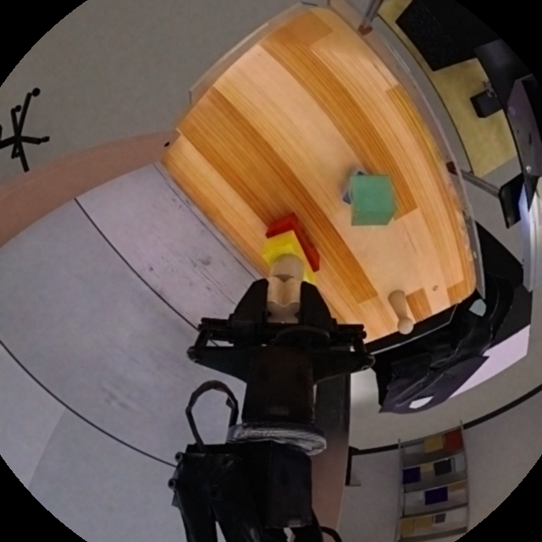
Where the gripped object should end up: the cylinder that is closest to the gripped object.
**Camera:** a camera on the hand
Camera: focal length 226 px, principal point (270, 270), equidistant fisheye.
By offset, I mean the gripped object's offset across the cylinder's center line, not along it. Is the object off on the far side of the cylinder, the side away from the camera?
No
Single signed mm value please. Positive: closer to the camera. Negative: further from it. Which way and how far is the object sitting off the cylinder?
1.7
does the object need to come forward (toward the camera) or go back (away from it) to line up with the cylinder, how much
back, 1.7 mm
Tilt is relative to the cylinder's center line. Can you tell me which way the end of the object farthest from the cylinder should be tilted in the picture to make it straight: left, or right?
Left
